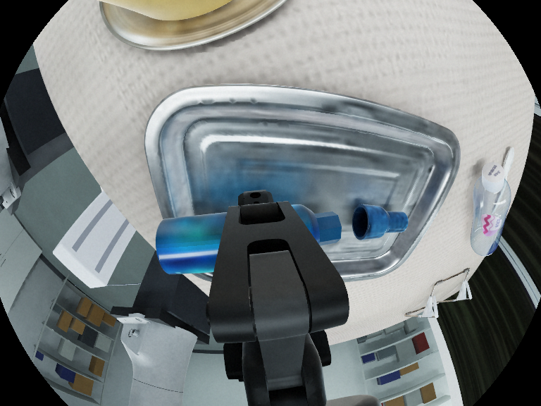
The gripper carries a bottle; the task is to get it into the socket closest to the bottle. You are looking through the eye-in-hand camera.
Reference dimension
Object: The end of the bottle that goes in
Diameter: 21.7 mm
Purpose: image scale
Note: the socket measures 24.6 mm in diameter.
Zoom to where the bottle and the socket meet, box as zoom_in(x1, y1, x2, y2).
zoom_in(300, 160, 410, 270)
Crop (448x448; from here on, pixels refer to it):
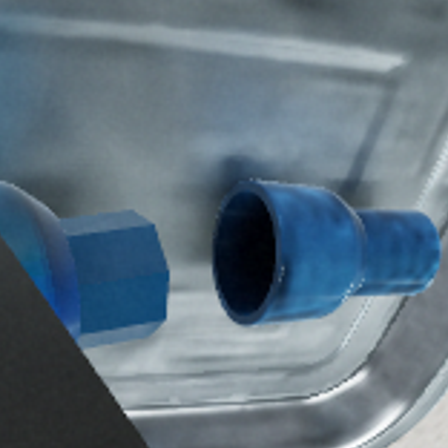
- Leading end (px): (141, 273)
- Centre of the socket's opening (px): (244, 253)
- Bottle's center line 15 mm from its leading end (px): (65, 285)
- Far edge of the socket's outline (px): (215, 254)
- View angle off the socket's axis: 60°
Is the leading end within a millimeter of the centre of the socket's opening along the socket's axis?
No
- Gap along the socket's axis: 24.5 mm
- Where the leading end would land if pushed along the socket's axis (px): (256, 273)
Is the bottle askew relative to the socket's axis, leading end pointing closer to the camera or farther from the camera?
Farther
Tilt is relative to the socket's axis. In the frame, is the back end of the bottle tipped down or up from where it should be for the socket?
down
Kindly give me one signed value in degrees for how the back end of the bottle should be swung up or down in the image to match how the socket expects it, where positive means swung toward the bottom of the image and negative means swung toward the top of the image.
-9°
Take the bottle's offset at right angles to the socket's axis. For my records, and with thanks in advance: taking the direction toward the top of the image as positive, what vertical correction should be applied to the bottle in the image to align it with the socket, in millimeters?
+3.8 mm
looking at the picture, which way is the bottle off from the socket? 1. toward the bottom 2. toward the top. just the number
1
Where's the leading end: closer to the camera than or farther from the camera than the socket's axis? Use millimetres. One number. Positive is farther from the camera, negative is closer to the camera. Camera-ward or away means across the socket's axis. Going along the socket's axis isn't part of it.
-4.9
